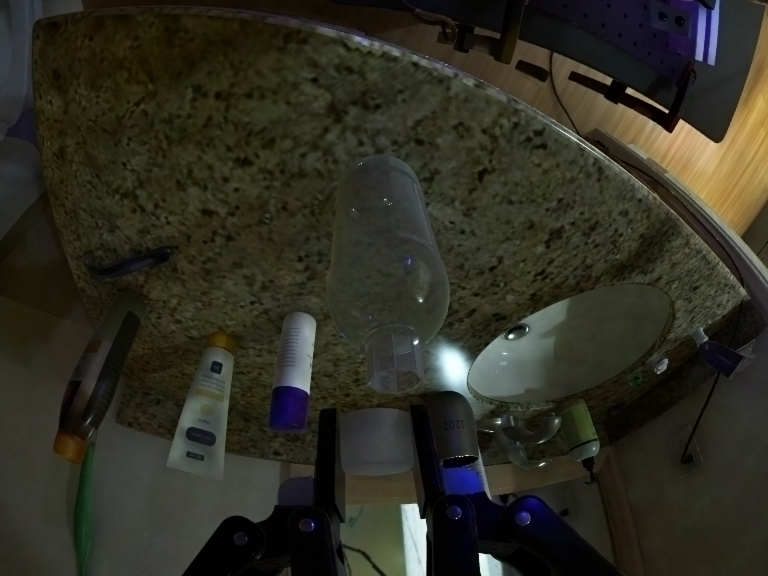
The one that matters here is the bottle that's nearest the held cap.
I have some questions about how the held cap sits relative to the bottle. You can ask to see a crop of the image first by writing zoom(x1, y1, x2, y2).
zoom(290, 320, 460, 490)
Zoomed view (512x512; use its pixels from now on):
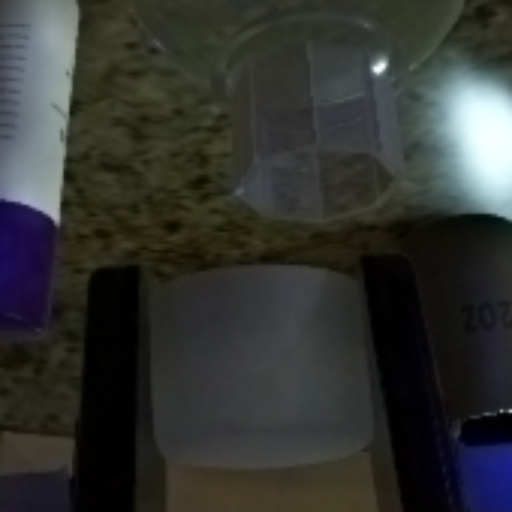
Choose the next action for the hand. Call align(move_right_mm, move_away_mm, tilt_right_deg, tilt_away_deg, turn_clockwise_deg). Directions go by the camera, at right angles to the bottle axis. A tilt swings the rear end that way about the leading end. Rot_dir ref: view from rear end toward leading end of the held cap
align(9.3, -1.9, 0, -2, 0)
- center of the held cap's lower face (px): (256, 304)
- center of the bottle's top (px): (320, 186)
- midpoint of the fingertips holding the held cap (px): (254, 301)
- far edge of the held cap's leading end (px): (262, 337)
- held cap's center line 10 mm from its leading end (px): (260, 379)
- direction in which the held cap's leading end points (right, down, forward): [-0.06, -0.73, 0.68]
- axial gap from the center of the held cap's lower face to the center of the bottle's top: 15.4 mm
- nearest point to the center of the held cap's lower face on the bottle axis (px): (330, 293)
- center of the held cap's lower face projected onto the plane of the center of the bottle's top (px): (250, 198)
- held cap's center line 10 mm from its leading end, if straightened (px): (260, 378)
